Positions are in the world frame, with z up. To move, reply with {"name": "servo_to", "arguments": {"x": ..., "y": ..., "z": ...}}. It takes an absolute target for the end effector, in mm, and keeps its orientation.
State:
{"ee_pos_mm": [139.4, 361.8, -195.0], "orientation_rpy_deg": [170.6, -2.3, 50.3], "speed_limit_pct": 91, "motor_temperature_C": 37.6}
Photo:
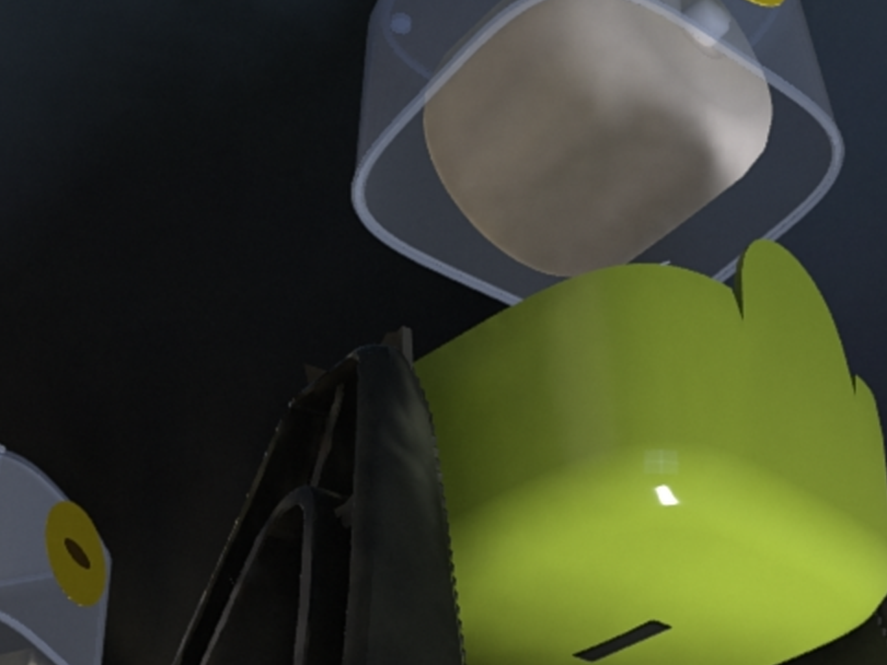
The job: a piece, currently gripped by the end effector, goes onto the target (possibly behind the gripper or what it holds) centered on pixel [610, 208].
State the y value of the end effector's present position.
361.8 mm

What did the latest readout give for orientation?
[170.6, -2.3, 50.3]
